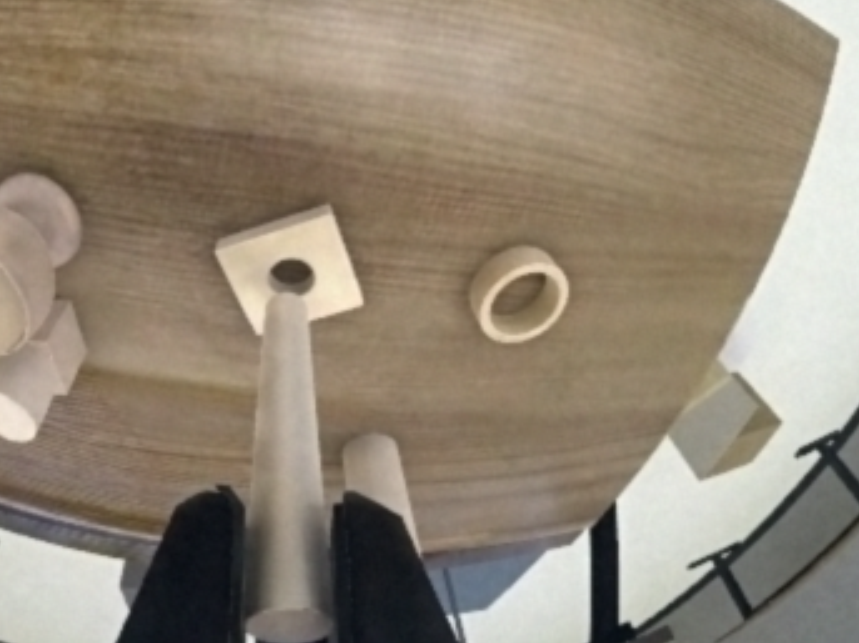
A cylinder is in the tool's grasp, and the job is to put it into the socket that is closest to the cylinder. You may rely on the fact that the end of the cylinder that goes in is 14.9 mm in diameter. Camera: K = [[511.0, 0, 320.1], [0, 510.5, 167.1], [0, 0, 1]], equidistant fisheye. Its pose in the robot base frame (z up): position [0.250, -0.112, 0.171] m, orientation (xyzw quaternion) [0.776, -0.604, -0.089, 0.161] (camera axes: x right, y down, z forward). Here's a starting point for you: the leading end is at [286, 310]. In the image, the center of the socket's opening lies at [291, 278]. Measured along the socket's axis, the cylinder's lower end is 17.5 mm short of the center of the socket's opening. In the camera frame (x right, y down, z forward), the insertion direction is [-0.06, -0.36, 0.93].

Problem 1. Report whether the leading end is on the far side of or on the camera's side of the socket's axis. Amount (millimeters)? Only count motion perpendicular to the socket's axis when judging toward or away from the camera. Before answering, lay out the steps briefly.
Leading end at [286, 310], socket at [291, 278]
Gap along the axis ≈ 17.5 mm
Pushed straight in, it lands at [286, 283]
Its miss has a component of 4.4 px away from the camera
Scale that way ≈ 2.19 px/mm
Offset = 4.4 / 2.19 = 2.0 mm
Final answer: far side, 2.0 mm

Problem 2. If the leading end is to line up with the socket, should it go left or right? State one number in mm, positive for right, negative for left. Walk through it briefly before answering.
Leading end at [286, 310], socket at [291, 278]
Gap along the axis ≈ 17.5 mm
Pushed straight in, it lands at [286, 283]
Its miss has a component of 5.4 px left
Scale that way ≈ 2.65 px/mm
Offset = 5.4 / 2.65 = 2.0 mm
Final answer: +2.0

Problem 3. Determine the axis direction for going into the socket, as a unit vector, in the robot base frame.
[0.00, 0.00, -1.00]

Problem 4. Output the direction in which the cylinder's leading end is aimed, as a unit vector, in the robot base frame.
[-0.17, -0.03, -0.99]

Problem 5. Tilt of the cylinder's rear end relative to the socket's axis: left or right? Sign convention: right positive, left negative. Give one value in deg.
+1

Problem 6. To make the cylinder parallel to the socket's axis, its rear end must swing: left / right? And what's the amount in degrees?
left, 1°

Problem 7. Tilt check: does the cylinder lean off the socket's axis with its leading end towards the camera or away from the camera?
away

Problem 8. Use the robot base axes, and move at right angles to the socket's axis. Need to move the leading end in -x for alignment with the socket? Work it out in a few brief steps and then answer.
Move right ≈ 2.0 mm, along [0.23, -0.97, 0.00]
Move away from the camera ≈ -2.0 mm, along [-0.97, -0.23, 0.00]
x: 2.0 × 0.23 + -2.0 × -0.97 = 2.4 mm
Final answer: no

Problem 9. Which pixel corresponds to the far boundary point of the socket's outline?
[291, 297]

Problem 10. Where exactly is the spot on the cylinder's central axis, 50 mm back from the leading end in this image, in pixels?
[288, 395]

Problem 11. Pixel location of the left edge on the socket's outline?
[268, 278]

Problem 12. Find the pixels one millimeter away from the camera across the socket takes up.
2.2

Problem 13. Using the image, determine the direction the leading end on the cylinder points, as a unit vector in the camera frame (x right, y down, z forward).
[-0.07, -0.19, 0.98]

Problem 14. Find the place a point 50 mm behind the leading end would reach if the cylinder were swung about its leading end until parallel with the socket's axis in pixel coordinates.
[286, 418]
